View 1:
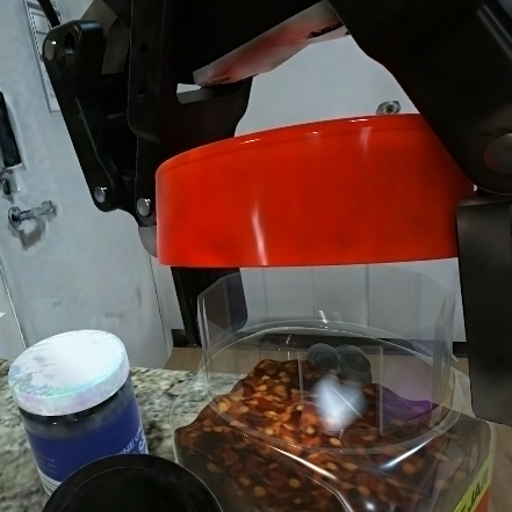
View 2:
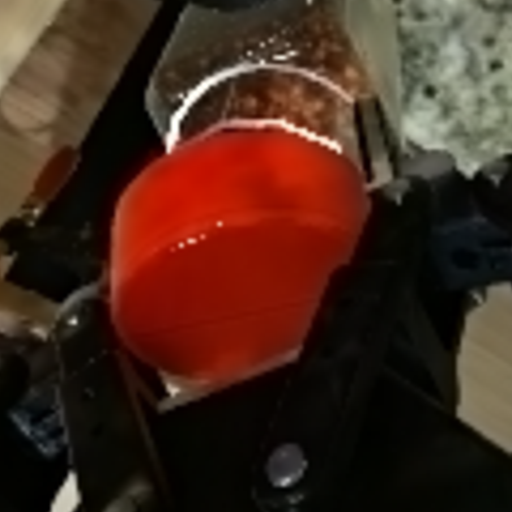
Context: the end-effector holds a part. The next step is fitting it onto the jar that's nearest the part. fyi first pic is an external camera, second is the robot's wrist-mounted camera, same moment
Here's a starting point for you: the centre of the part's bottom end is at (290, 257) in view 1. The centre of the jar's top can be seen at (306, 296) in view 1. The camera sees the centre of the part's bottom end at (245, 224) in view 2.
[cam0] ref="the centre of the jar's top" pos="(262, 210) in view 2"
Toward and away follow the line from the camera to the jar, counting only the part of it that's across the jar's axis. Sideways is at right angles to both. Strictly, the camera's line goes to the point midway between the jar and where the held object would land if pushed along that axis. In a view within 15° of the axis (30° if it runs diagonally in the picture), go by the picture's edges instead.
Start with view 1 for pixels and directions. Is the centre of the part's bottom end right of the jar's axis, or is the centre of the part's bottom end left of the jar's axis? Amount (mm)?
Left, 2.8 mm

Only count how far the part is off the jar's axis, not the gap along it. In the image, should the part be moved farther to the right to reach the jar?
Yes

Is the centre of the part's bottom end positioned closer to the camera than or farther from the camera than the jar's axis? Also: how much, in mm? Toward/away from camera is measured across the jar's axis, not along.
Closer, 4.6 mm

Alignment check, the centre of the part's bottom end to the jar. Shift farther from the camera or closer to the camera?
Farther

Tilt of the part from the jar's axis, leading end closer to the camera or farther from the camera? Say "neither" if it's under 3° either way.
Closer

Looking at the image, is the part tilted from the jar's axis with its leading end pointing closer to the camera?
Yes

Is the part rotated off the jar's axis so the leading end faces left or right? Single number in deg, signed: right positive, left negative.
-2.5

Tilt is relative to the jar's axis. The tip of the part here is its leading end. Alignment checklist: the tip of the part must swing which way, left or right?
right

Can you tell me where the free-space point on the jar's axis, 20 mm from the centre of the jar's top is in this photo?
(301, 213)

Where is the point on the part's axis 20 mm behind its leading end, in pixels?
(288, 165)

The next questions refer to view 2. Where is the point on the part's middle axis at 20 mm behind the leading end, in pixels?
(255, 302)

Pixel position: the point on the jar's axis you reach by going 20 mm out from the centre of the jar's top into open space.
(251, 268)

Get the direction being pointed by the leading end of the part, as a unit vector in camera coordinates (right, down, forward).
[-0.14, -0.65, 0.75]

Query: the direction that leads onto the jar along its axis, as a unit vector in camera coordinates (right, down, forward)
[0.08, -0.49, 0.87]

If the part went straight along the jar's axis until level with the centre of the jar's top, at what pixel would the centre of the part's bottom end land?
(252, 192)

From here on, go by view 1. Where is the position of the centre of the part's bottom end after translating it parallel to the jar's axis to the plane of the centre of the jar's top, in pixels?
(293, 304)

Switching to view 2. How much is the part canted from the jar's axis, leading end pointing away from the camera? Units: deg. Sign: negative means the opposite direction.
-9.6

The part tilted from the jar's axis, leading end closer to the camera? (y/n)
Yes
